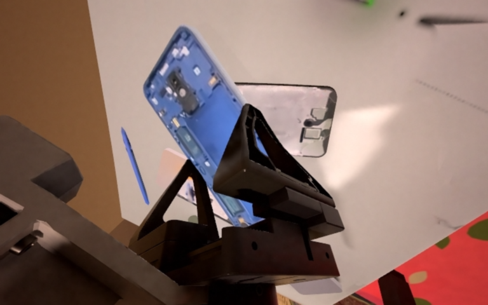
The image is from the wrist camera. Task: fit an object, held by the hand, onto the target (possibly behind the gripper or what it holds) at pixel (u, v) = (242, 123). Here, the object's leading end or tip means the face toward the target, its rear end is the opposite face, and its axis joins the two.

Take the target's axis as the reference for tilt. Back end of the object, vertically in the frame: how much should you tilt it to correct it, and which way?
10.3°, down
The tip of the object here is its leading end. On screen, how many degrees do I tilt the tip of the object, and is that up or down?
10.3°, up
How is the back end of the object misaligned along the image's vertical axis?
Tilted up
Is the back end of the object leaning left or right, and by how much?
Left, 11.0°
